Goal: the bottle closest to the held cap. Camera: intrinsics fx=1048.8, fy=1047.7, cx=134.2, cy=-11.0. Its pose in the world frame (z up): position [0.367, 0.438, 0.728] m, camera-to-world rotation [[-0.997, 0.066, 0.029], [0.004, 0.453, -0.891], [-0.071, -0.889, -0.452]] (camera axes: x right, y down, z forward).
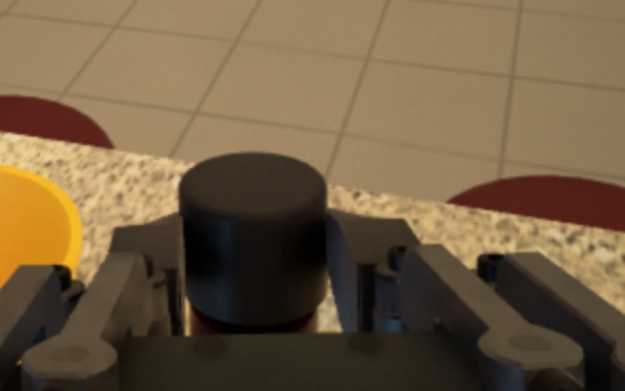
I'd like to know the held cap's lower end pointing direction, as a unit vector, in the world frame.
[0.02, 0.19, -0.98]
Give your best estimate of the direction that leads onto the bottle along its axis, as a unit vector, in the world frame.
[0.00, 0.00, -1.00]
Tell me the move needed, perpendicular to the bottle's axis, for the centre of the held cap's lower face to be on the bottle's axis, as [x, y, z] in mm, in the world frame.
[0.2, -2.0, 0.0]
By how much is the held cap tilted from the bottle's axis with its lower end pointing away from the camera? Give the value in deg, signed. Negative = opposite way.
-11
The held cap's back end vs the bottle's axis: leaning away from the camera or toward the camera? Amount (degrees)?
Away, 11°
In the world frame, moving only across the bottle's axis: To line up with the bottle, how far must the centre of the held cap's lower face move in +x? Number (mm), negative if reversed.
0.2
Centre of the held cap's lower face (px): (254, 283)
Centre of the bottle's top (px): (253, 291)
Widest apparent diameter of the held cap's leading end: 145 px
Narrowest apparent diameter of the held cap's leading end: 79 px
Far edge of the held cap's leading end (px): (253, 246)
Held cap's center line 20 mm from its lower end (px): (252, 198)
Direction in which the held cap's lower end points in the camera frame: [0.05, 0.96, 0.27]
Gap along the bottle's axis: 4.2 mm
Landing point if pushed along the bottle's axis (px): (254, 298)
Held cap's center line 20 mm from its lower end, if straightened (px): (252, 208)
